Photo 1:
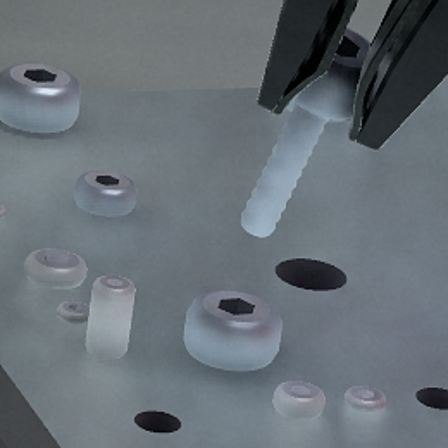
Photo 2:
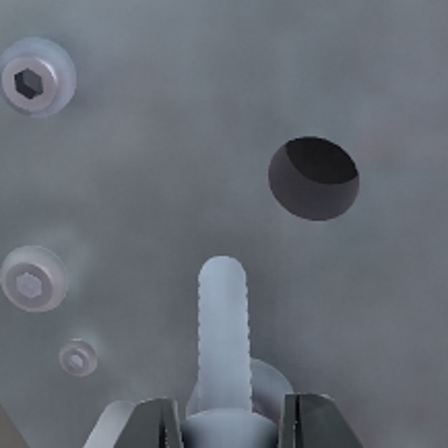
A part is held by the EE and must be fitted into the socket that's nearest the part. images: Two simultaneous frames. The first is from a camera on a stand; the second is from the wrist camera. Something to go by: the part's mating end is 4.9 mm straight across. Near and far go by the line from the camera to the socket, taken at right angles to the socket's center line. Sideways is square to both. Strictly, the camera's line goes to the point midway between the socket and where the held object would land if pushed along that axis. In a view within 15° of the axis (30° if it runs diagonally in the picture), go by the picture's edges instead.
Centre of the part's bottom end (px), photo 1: (255, 226)
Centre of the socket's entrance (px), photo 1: (311, 274)
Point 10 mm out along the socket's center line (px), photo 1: (321, 208)
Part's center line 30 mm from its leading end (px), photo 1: (339, 54)
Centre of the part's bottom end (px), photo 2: (222, 272)
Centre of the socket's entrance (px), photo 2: (313, 179)
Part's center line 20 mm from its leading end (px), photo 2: (225, 422)
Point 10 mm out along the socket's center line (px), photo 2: (295, 223)
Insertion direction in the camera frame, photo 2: [0.25, -0.32, 0.92]
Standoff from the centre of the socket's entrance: 8.9 mm
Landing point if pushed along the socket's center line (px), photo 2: (242, 231)
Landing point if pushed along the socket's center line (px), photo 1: (247, 286)
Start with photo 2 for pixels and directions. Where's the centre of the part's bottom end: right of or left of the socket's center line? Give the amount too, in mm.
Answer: Left, 4.6 mm
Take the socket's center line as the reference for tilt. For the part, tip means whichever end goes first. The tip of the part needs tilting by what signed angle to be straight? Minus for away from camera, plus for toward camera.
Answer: -4°
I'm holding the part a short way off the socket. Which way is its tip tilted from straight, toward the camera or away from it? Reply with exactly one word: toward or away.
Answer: toward
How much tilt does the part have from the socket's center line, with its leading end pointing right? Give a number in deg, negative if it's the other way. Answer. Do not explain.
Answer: -18
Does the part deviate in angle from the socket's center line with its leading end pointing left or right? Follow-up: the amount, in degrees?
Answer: Left, 18°
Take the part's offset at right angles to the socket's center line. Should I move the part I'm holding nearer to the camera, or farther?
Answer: I should move it nearer.
